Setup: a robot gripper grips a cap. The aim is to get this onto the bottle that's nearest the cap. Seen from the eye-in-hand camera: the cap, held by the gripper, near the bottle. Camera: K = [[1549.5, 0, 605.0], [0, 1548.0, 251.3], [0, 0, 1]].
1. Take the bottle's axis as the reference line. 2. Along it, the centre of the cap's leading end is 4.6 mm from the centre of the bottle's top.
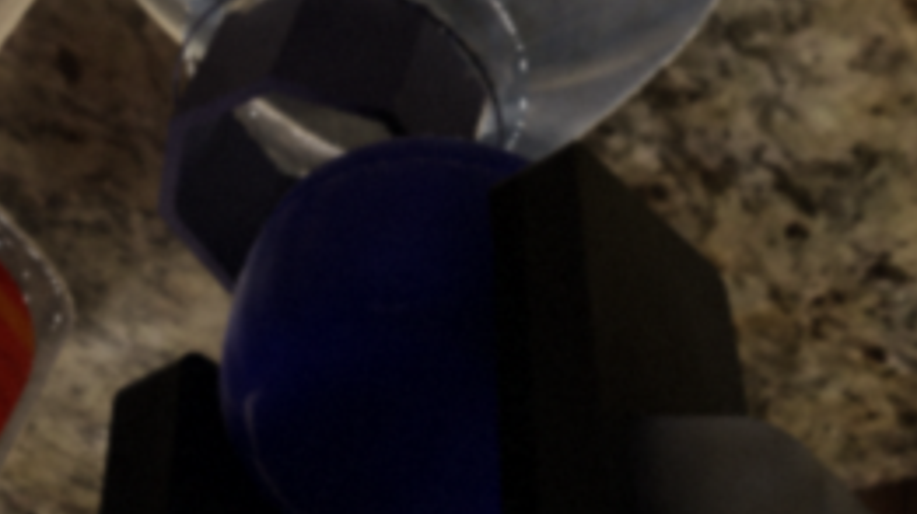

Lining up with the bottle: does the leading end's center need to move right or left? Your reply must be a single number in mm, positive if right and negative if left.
-13.2

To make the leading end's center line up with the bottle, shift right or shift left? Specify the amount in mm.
left, 13.2 mm

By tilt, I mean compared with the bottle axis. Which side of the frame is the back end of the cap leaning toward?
Right

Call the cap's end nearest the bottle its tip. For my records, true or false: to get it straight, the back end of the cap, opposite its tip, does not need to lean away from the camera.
False

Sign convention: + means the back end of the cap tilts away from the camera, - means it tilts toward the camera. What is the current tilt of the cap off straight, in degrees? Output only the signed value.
-3
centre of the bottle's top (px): (305, 207)
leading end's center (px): (446, 282)
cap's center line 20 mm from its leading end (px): (412, 450)
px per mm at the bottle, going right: 11.9
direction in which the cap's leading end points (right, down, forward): [0.04, -0.60, 0.80]
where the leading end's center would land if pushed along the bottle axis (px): (455, 247)
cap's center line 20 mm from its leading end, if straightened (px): (401, 458)
